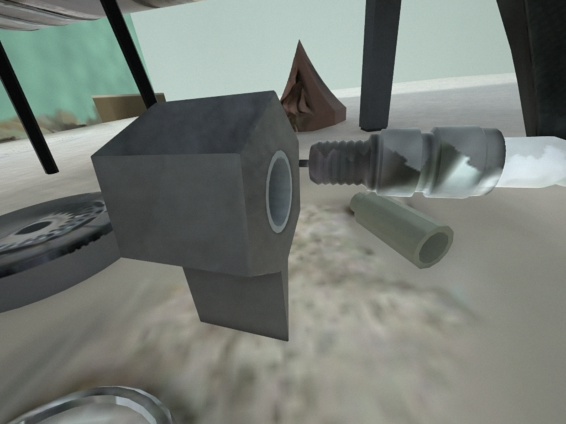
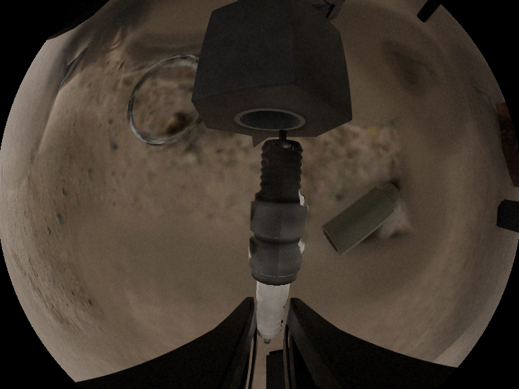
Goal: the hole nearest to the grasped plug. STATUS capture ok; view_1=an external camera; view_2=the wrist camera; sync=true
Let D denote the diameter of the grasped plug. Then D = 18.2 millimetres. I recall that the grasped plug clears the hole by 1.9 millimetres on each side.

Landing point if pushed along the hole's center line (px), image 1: (282, 163)
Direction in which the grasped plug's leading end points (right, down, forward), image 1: [-0.95, -0.06, 0.30]
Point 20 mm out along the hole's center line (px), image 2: (267, 175)
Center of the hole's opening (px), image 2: (269, 121)
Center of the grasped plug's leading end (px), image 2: (282, 129)
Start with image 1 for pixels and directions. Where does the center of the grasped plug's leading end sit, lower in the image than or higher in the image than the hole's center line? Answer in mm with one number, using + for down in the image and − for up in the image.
-9.1
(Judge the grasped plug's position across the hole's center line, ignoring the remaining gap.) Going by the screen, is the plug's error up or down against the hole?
The error is up on the screen.
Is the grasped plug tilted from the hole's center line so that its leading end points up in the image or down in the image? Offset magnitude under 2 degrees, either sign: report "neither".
neither
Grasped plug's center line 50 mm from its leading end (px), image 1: (492, 163)
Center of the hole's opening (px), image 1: (281, 192)
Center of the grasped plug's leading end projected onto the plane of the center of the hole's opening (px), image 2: (283, 114)
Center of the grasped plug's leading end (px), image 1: (297, 163)
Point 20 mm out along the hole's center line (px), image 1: (345, 194)
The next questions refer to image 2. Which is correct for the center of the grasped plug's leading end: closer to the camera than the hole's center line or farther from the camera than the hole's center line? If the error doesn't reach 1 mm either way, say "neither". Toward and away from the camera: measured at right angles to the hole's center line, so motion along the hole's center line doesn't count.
Closer
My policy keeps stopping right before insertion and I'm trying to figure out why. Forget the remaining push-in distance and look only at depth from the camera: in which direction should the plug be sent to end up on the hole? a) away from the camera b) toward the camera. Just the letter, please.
a
